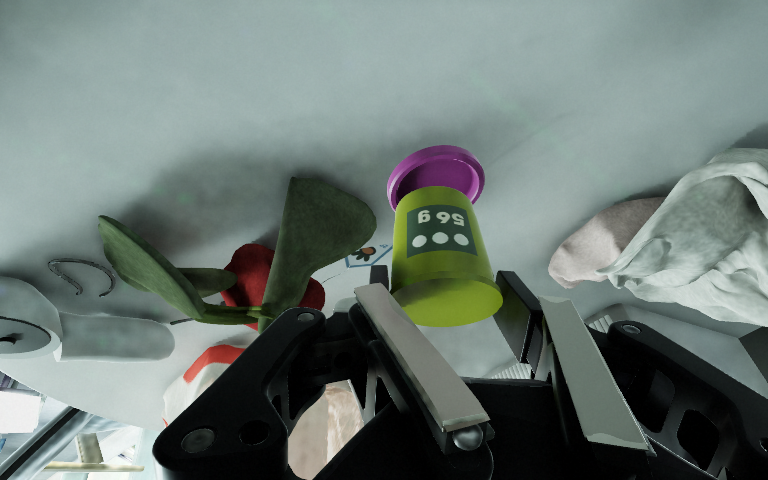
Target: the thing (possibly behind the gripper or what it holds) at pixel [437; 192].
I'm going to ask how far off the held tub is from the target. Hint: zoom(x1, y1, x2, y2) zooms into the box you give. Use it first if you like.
zoom(350, 90, 580, 320)
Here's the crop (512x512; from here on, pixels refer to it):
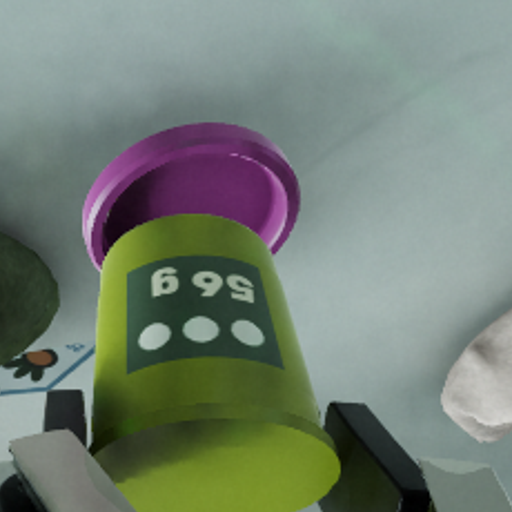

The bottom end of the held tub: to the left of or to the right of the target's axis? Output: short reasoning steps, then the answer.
Leading end at (186, 269), target at (194, 228)
Gap along the axis ≈ 14.6 mm
Pushed straight in, it lands at (172, 222)
Its miss has a component of 19.4 px left
Scale that way ≈ 4.44 px/mm
Offset = 19.4 / 4.44 = 4.4 mm
=> left

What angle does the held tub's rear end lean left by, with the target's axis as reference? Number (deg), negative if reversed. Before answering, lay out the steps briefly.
Leading end at (186, 269)
30 mm back along its center line: (193, 389)
If it were straight, that would be at (219, 381)
The difference has a component of 27.1 px left
At about 5.15 px/mm, that's 27.1 / 5.15 = 5.3 mm
Its rear end leans asin(5.3 / 30) = 10° that way, so its leading end points right
=> +10

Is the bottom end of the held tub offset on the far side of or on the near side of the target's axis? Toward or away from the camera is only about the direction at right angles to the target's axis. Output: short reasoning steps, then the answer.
Leading end at (186, 269), target at (194, 228)
Gap along the axis ≈ 14.6 mm
Pushed straight in, it lands at (172, 222)
Its miss has a component of 11.9 px to the near side
Scale that way ≈ 3.04 px/mm
Offset = 11.9 / 3.04 = 3.9 mm
=> near side
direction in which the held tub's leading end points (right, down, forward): [0.02, -0.83, 0.56]
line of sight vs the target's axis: 47°
